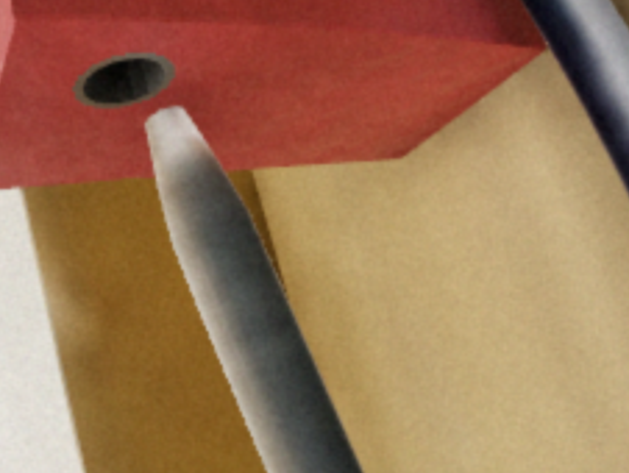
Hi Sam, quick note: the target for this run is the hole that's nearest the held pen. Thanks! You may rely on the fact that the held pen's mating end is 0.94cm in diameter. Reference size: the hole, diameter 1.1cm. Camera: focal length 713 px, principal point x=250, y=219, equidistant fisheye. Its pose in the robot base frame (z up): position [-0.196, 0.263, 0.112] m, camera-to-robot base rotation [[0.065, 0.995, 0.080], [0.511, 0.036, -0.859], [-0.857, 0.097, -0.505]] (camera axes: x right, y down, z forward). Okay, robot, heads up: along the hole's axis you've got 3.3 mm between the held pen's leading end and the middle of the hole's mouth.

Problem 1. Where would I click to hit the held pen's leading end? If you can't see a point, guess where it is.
x=164, y=118
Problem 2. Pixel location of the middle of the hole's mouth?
x=124, y=82
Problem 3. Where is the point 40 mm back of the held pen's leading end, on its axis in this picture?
x=280, y=392
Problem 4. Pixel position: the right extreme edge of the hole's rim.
x=165, y=71
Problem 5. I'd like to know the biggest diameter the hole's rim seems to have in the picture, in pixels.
85 px
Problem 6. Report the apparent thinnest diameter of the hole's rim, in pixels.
41 px
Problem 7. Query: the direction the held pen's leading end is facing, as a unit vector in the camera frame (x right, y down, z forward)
[-0.39, -0.88, 0.26]
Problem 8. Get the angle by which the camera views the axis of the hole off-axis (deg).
60°
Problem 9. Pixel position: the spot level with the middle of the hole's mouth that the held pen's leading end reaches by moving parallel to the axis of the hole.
x=159, y=97
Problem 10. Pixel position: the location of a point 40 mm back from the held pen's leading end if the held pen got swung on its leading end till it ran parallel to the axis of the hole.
x=242, y=405
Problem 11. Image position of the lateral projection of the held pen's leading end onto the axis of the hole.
x=129, y=104
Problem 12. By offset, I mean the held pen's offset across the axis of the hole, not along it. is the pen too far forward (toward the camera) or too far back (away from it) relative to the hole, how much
too far back, 6.7 mm
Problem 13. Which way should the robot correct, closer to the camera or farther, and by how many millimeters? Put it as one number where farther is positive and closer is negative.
-6.7 mm
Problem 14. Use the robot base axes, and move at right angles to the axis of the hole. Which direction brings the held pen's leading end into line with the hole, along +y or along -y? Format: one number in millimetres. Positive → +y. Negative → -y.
3.9
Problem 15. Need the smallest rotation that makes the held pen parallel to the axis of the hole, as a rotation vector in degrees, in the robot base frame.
[3, -6, -3]
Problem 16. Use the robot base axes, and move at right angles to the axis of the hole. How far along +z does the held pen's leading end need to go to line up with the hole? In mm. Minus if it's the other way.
6.6
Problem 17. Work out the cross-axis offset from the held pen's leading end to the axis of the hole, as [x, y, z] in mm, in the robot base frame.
[-1.8, 3.9, 6.6]
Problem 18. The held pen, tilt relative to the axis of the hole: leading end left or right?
Left
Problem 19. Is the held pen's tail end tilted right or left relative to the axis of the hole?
Right
